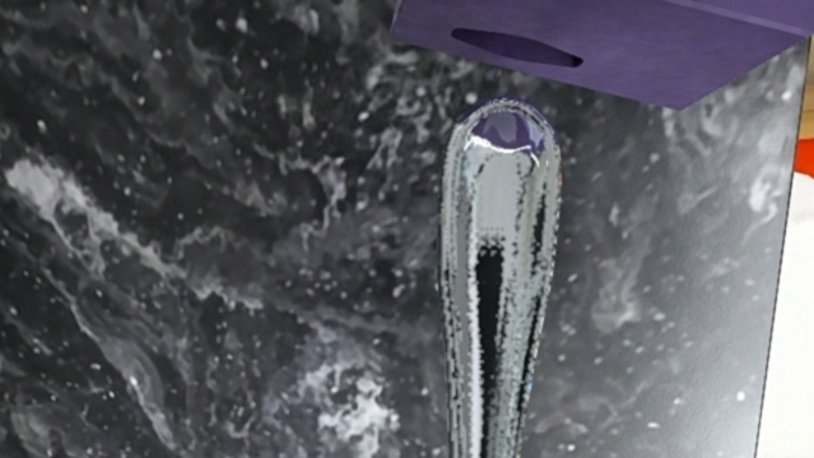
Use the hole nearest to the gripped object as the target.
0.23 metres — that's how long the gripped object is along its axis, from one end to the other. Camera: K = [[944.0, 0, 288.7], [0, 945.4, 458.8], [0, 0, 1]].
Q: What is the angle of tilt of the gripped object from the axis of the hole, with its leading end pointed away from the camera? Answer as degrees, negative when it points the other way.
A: -3
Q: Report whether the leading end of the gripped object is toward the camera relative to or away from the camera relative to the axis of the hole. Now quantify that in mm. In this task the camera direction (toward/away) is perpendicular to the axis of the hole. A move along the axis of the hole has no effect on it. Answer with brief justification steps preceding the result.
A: Leading end at (504, 96), hole at (516, 48)
Gap along the axis ≈ 8.4 mm
Pushed straight in, it lands at (517, 44)
Its miss has a component of 3.5 px toward the camera
Scale that way ≈ 2.19 px/mm
Offset = 3.5 / 2.19 = 1.6 mm
Answer: toward, 1.6 mm
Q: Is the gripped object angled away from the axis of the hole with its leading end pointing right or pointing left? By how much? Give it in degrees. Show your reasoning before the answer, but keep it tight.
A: Leading end at (504, 96)
50 mm back along its center line: (489, 399)
If it were straight, that would be at (430, 392)
The difference has a component of 59.0 px right
At about 5.91 px/mm, that's 59.0 / 5.91 = 10.0 mm
Its rear end leans asin(10.0 / 50) = 12° that way, so its leading end points left
Answer: left, 12°
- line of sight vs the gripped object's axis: 76°
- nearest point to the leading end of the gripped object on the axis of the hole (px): (504, 99)
